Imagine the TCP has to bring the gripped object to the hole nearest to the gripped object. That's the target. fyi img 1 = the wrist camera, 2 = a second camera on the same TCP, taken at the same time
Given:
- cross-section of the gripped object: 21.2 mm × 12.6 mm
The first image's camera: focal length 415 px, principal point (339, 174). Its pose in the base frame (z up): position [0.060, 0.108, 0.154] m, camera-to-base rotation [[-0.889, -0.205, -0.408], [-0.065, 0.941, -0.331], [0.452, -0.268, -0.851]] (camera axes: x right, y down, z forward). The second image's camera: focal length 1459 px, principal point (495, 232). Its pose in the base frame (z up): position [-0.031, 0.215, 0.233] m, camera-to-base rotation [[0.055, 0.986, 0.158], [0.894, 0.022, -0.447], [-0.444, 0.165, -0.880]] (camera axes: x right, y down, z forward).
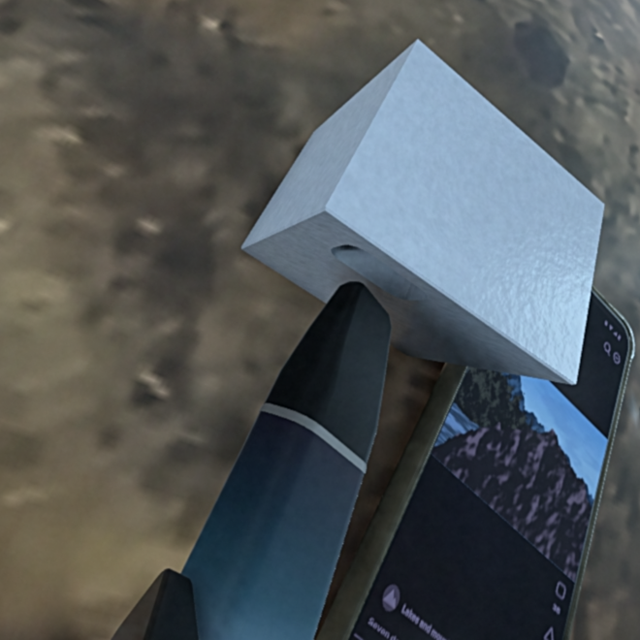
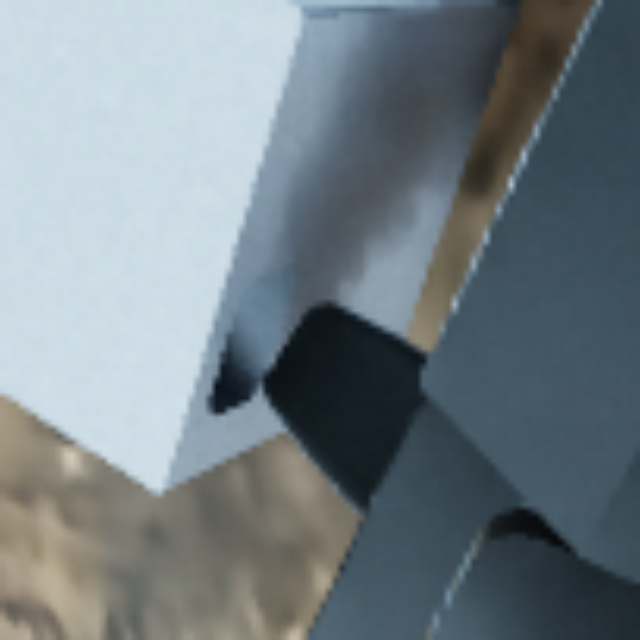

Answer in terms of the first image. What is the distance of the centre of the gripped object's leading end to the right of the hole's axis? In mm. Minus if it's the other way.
0
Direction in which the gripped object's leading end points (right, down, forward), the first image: [0.38, -0.67, 0.63]
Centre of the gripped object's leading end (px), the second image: (294, 345)
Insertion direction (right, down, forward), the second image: [-0.84, -0.43, 0.34]
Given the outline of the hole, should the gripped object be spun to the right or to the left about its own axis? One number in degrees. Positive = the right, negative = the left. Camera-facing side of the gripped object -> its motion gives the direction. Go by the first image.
-21
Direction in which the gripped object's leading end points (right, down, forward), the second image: [-0.72, -0.51, 0.48]
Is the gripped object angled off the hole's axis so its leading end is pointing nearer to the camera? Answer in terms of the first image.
No
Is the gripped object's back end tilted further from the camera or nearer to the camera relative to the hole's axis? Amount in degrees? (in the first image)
11° nearer
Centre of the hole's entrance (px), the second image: (253, 340)
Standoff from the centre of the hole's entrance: 5 mm
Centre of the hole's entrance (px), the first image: (378, 274)
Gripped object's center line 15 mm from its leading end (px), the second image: (370, 408)
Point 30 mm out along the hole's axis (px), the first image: (313, 423)
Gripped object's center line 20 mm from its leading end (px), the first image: (331, 395)
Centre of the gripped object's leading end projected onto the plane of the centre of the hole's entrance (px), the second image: (264, 328)
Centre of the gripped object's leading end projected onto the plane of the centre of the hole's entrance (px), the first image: (378, 278)
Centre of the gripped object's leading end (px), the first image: (368, 299)
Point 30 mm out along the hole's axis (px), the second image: (436, 447)
